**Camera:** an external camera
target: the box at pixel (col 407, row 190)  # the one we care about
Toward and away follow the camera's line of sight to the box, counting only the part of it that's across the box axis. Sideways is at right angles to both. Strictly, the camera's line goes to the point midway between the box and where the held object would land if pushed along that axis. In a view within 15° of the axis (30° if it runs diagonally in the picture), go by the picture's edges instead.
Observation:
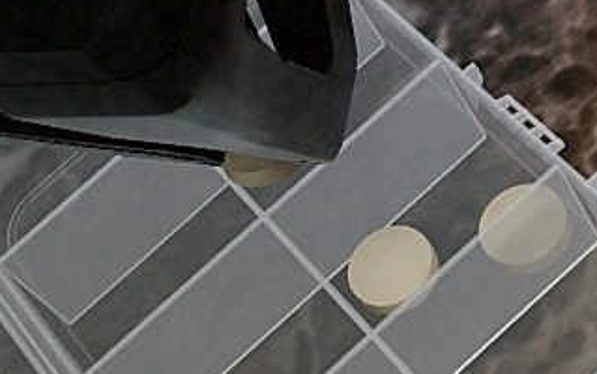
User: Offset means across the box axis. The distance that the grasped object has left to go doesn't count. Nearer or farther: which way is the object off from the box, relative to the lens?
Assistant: Farther
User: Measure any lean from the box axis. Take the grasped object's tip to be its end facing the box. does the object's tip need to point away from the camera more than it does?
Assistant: yes
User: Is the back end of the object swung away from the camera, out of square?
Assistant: Yes
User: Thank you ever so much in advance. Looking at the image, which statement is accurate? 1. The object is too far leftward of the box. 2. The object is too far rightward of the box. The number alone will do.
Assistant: 1
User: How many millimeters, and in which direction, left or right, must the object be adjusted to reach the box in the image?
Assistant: 11 mm, right
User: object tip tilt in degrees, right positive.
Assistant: -9
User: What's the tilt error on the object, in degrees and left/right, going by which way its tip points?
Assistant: 9° left
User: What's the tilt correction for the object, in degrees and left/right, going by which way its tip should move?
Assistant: 9° right
